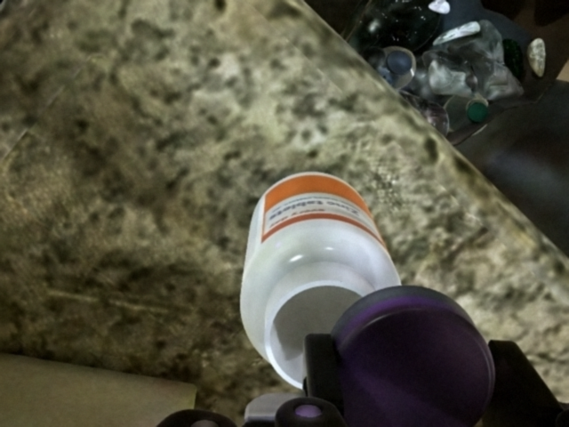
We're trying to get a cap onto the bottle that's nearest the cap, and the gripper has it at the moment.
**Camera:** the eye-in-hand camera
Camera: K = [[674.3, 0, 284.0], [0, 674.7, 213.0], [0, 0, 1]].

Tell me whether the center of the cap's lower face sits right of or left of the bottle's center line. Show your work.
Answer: Leading end at (402, 357), bottle at (326, 338)
Gap along the axis ≈ 13.7 mm
Pushed straight on, it lands at (393, 333)
Its miss has a component of 66.4 px right
Scale that way ≈ 3.67 px/mm
Offset = 66.4 / 3.67 = 18.1 mm
Answer: Right
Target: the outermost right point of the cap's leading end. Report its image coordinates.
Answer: (479, 339)
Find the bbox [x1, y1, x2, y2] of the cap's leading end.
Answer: [324, 284, 479, 426]
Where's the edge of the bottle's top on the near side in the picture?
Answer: (311, 281)
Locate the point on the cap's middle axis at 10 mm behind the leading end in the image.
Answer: (409, 377)
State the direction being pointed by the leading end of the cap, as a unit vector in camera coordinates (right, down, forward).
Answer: [0.00, -0.26, 0.97]
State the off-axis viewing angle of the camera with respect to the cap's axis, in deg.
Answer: 29
